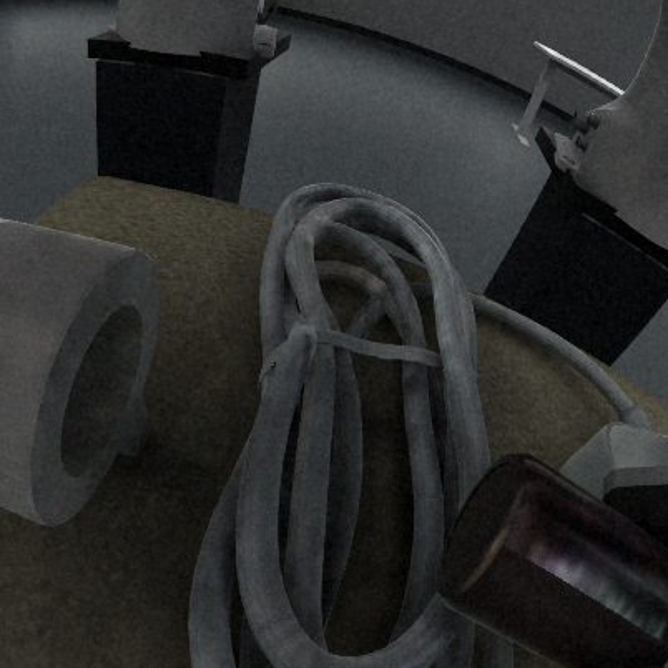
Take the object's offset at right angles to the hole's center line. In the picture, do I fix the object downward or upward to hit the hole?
Fix it downward in the picture.
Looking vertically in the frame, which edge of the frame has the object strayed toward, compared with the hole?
The top edge
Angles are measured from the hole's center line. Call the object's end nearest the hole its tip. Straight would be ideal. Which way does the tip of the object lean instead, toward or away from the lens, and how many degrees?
Away from the lens, 4.9°
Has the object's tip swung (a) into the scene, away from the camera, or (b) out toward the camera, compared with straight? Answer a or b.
a
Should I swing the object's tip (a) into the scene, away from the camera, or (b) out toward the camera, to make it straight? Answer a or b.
b
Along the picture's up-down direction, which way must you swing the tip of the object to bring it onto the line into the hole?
Downward
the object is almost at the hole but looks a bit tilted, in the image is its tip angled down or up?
its tip is angled up.
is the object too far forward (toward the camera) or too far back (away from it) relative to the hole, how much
too far forward, 5.5 mm
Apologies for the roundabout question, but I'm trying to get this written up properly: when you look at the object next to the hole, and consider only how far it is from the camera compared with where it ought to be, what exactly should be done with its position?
Move it farther from the camera
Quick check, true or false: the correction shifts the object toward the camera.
False
